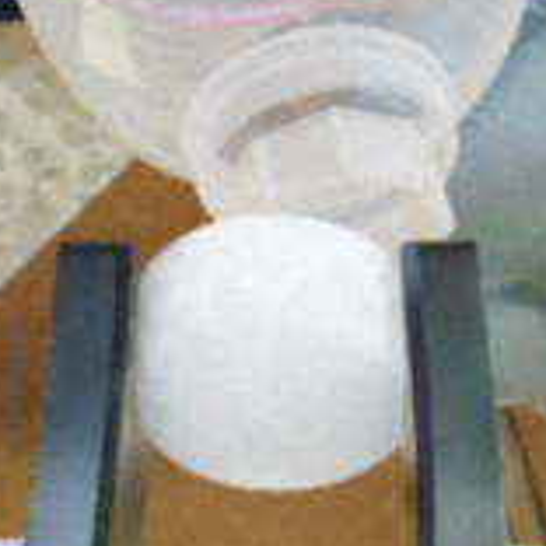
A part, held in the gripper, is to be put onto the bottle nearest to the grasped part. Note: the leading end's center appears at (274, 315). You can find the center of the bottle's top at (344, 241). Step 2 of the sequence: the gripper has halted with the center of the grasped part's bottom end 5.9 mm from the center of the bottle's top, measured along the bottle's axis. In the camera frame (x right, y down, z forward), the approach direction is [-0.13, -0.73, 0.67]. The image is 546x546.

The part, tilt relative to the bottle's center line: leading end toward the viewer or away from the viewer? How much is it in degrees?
10° away
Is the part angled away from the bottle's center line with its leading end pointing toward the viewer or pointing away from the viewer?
away
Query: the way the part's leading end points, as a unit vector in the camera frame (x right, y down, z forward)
[0.04, -0.62, 0.78]
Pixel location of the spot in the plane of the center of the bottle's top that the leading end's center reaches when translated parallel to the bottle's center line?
(265, 263)
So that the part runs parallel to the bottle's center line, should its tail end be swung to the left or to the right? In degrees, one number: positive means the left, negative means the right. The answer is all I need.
-8
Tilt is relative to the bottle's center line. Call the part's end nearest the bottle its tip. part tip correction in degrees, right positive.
-8
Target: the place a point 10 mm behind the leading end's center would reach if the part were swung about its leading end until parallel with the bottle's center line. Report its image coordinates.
(292, 411)
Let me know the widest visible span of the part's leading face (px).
287
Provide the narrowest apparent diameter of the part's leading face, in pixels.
192
